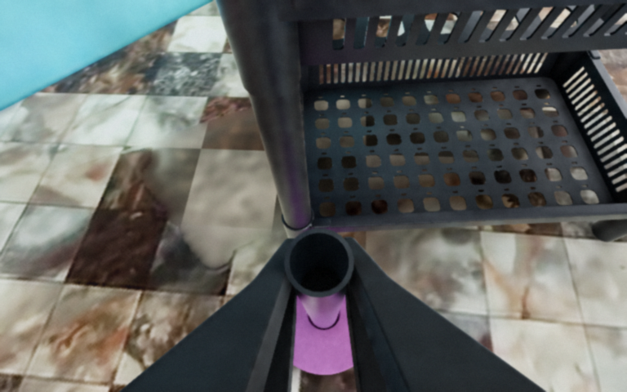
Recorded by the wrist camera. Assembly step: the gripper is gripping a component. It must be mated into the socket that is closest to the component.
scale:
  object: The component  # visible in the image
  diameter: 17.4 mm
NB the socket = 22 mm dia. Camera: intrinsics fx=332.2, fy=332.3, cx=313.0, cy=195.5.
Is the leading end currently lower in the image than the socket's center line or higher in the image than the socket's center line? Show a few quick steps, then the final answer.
Leading end at (323, 313), socket at (323, 311)
Gap along the axis ≈ 3.2 mm
Pushed straight in, it lands at (323, 314)
Its miss has a component of 2.5 px toward the bottom of the picture
Scale that way ≈ 1.62 px/mm
Offset = 2.5 / 1.62 = 1.5 mm
Final answer: lower
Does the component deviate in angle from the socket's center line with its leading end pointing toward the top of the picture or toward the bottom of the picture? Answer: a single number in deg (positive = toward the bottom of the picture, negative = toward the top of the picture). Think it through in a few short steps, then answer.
Leading end at (323, 313)
50 mm back along its center line: (322, 304)
If it were straight, that would be at (323, 300)
The difference has a component of 4.1 px toward the bottom of the picture
At about 2.06 px/mm, that's 4.1 / 2.06 = 2.0 mm
Its upper end leans asin(2.0 / 50) = 2° that way, so its leading end points toward the top of the picture
Final answer: -2
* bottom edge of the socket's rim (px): (323, 329)
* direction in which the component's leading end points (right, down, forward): [0.04, 0.41, 0.91]
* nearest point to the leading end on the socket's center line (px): (323, 310)
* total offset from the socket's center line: 1.6 mm
